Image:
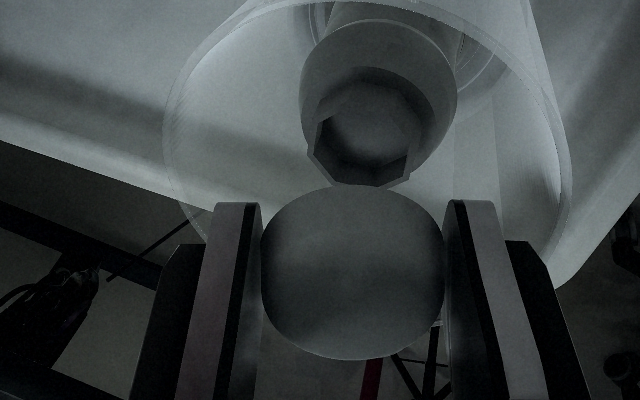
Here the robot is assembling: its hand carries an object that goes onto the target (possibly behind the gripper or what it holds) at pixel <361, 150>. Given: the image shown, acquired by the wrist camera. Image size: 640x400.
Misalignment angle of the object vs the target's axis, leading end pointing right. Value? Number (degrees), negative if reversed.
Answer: -11.2

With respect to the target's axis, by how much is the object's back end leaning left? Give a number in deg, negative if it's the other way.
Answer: -11.2

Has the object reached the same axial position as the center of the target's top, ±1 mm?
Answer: no

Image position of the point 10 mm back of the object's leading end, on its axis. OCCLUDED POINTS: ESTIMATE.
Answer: (352, 302)

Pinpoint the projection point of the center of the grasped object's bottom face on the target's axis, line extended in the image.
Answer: (326, 268)

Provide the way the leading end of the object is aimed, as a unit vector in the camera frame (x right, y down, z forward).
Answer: [0.02, -0.64, 0.77]

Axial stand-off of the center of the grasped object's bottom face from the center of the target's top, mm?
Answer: 35.9 mm

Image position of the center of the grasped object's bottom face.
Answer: (351, 257)

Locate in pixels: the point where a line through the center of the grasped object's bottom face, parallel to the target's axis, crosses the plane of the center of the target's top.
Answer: (381, 137)

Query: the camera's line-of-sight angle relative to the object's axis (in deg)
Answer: 45.0°

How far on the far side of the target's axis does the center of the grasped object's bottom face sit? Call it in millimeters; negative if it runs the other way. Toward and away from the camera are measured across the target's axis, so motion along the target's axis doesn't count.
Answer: -4.5

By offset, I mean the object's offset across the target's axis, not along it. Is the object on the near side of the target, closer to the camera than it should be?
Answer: Yes

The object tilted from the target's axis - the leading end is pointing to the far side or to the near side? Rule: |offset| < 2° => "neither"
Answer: far side

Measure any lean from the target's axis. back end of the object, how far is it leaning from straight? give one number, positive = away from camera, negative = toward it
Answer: -2.9°
